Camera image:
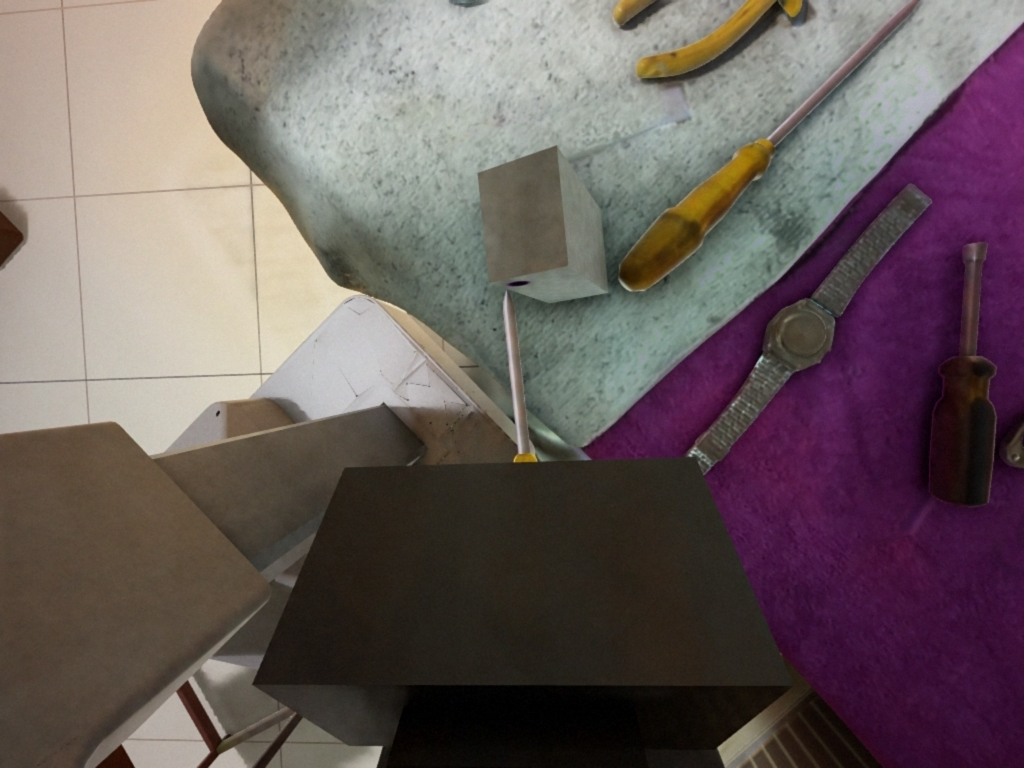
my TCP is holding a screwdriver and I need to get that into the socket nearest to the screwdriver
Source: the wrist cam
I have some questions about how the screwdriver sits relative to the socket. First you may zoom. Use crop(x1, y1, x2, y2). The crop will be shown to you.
crop(460, 270, 560, 370)
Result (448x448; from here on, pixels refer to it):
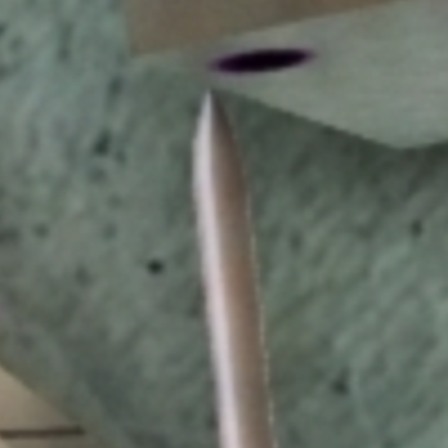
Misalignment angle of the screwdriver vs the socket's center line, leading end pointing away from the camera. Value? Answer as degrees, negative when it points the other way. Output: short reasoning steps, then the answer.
If it were straight, the screwdriver would be seen about 78° from end-on
It's seen about 72° from end-on
Its back end leans 78 - 72 = 6° toward the camera, so its leading end points away from the camera
=> 6
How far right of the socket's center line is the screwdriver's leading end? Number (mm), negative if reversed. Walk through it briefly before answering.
Leading end at [210, 90], socket at [262, 61]
Gap along the axis ≈ 1.8 mm
Pushed straight in, it lands at [208, 71]
Its miss has a component of 54.8 px left
Scale that way ≈ 10.46 px/mm
Offset = 54.8 / 10.46 = 5.2 mm
=> -5.2
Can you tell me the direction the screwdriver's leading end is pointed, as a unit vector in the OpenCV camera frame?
[-0.10, -0.99, 0.08]
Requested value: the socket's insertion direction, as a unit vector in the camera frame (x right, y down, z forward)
[-0.10, -0.99, -0.02]
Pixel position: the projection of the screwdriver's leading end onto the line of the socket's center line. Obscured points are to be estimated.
[264, 80]
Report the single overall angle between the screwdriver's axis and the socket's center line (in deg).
6°
